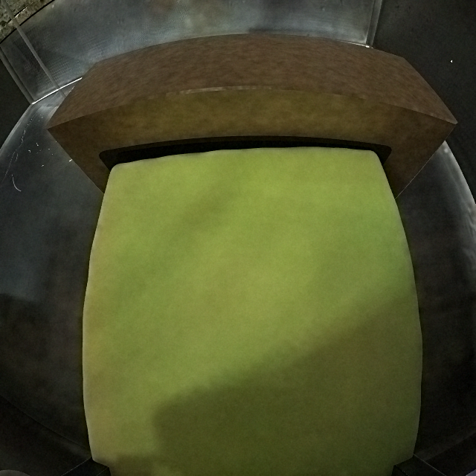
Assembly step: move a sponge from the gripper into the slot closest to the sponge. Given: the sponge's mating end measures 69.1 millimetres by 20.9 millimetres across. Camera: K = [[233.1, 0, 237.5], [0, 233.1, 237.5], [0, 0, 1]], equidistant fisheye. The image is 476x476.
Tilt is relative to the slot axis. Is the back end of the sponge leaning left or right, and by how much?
Right, 2°
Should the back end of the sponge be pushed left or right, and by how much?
Left, 2°
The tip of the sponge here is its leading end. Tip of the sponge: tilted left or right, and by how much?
Left by 2°
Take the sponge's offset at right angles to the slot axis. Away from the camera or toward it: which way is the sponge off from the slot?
toward
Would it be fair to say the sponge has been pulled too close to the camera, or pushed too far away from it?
pulled
